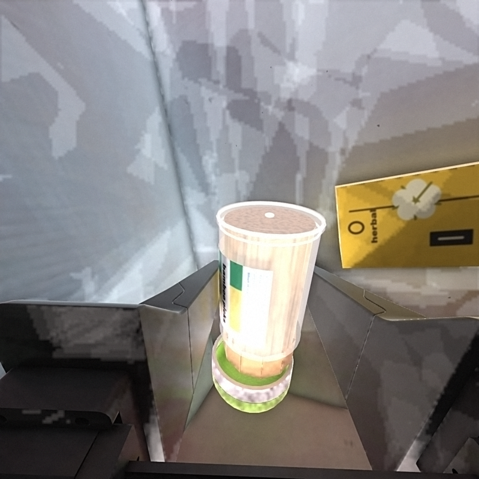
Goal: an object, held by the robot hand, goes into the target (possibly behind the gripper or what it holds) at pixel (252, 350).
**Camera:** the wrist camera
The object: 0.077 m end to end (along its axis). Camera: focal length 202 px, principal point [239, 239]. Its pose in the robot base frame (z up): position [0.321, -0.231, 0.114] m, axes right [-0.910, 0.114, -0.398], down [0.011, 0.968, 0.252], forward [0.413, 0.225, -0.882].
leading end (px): [257, 343]
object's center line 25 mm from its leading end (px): [260, 309]
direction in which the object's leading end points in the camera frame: [-0.03, 0.91, 0.41]
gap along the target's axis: 3 mm
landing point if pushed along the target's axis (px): [257, 347]
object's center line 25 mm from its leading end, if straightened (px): [261, 305]
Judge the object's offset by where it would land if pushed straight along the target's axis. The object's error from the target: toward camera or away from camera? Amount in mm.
Away from camera, 3 mm.
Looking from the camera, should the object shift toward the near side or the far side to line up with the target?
Near side
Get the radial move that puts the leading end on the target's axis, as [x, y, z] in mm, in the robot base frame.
[1.7, -0.3, 3.5]
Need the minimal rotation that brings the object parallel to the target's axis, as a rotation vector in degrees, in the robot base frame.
[7, -1, 2]
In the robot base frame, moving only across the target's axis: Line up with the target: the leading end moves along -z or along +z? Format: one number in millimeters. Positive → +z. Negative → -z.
3
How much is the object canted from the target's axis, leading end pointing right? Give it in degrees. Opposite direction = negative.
0
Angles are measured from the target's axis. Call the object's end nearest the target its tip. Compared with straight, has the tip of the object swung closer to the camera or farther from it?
farther
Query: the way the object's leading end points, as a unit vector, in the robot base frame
[0.21, 0.97, -0.13]
